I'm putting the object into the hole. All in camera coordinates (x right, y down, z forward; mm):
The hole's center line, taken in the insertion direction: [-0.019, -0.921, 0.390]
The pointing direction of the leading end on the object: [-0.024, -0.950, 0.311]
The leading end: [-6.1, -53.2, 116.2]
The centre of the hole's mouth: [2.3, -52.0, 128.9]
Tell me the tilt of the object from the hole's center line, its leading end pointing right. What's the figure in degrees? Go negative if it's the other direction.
0
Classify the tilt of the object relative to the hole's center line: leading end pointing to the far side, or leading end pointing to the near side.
near side
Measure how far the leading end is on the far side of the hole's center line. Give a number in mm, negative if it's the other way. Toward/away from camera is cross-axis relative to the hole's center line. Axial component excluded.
-12
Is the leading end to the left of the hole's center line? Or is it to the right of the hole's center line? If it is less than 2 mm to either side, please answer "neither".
left
